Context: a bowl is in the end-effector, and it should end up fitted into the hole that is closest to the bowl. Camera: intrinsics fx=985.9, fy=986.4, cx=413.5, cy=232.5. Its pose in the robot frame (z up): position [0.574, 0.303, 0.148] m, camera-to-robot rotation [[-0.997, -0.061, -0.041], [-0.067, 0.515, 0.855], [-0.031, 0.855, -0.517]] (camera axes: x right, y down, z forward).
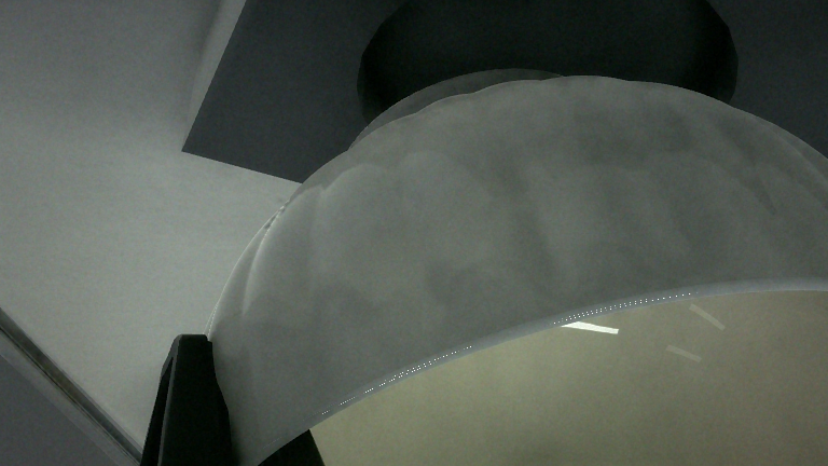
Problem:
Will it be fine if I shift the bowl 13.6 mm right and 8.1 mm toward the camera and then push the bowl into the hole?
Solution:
No. Swing the bowl's tail end 14° left, pivoting on its leading end. Then make that move, and push it straight in.

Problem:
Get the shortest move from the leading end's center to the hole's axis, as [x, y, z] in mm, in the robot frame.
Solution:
[-12.1, -10.2, 0.0]

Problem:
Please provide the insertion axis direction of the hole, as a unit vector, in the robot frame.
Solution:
[0.00, 0.00, -1.00]

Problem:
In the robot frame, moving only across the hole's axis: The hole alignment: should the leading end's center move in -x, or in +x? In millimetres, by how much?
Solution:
12.1 mm -x

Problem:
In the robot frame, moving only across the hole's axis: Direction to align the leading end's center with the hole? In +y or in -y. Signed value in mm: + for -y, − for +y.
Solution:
10.2
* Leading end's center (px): (474, 168)
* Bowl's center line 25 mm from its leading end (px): (508, 275)
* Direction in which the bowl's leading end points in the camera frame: [-0.21, -0.81, 0.55]
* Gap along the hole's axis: 10.7 mm
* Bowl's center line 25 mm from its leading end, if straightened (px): (474, 281)
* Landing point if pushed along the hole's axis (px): (474, 124)
